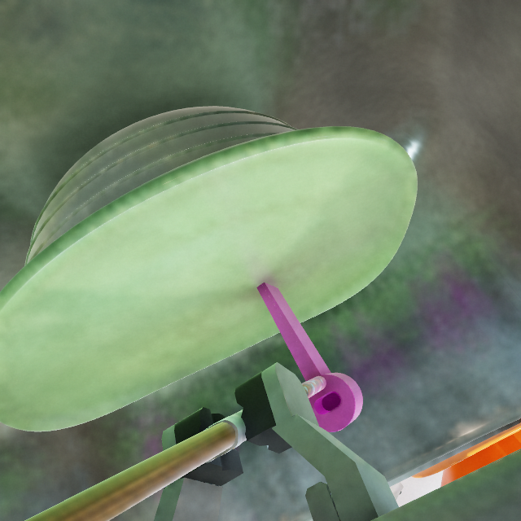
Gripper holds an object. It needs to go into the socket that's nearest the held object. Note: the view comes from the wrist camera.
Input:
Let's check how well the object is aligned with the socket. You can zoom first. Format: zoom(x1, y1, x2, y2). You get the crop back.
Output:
zoom(240, 330, 350, 440)
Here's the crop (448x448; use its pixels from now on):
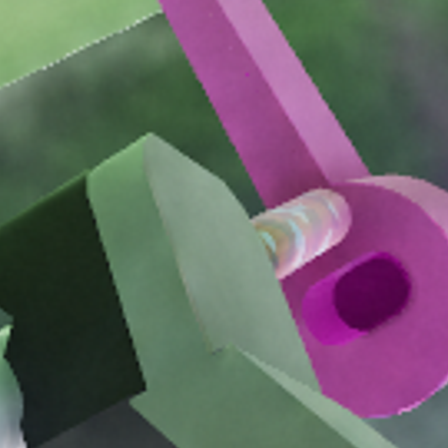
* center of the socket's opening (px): (355, 298)
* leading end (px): (302, 229)
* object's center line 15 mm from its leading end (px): (275, 245)
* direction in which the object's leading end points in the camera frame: [0.34, 0.15, 0.93]
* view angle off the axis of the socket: 15°
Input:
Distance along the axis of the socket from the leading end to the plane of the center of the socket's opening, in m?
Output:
Hard to tell from nearly end-on: probably 0.0000 to 0.0050 m. A side view would help.
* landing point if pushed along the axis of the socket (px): (305, 229)
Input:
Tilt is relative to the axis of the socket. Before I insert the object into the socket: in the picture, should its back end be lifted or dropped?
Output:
Lifted
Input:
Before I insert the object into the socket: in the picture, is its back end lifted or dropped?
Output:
Dropped
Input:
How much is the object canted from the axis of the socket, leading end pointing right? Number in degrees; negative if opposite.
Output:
-2
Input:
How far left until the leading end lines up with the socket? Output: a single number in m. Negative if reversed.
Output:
-0.0062
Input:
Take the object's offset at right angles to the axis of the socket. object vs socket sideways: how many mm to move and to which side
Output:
6.2 mm, right
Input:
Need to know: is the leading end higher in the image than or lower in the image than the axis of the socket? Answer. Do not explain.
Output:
higher
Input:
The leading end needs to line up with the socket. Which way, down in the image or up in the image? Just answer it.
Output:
down
